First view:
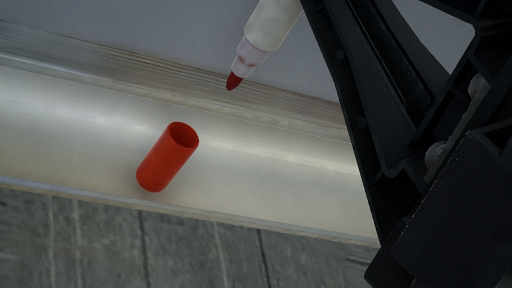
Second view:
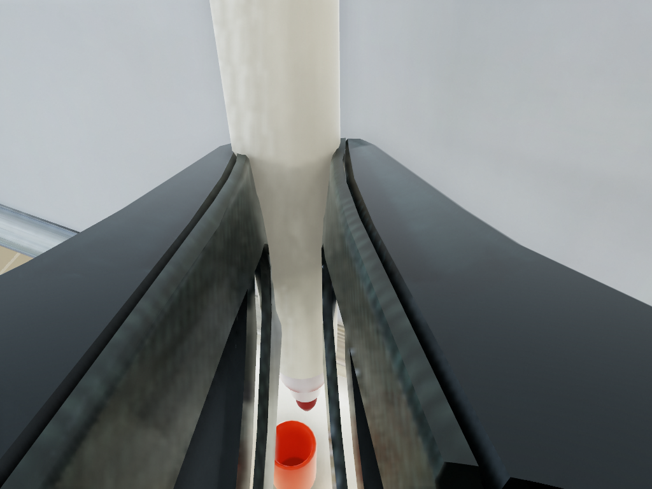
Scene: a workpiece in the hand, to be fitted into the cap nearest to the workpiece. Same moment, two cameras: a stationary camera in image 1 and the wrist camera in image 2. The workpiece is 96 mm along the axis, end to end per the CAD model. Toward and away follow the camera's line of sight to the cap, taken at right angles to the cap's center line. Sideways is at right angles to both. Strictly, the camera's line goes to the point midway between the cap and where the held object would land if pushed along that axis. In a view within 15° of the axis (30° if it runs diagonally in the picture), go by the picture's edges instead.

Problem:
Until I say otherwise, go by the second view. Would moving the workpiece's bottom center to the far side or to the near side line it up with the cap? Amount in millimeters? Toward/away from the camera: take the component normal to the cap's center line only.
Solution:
far side, 0.5 mm

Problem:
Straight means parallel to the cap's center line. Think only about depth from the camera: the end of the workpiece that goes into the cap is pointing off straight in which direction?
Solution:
Toward the camera

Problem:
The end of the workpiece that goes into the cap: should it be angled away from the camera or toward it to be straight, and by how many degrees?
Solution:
Away from the camera, 5°

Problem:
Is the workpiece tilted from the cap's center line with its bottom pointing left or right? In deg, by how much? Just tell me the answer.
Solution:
0°

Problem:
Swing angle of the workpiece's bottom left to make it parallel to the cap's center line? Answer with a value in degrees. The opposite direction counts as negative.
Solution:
0

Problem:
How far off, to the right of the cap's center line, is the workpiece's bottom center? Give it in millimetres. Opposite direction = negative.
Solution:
+3.7

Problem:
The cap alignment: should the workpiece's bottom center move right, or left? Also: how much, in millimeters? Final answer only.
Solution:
left, 3.7 mm
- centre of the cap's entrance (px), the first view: [183, 135]
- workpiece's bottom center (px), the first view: [228, 89]
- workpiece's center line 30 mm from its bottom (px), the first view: [277, 11]
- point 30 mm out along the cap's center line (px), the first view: [234, 69]
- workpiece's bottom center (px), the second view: [307, 407]
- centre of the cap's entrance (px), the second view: [291, 444]
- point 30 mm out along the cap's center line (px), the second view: [283, 386]
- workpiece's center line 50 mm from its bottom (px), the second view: [292, 217]
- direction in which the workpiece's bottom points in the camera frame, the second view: [0.01, 0.66, 0.75]
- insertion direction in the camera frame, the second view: [-0.01, 0.60, 0.80]
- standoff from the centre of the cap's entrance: 20.7 mm
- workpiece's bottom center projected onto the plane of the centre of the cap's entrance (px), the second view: [309, 444]
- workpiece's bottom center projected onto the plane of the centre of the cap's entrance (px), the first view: [193, 133]
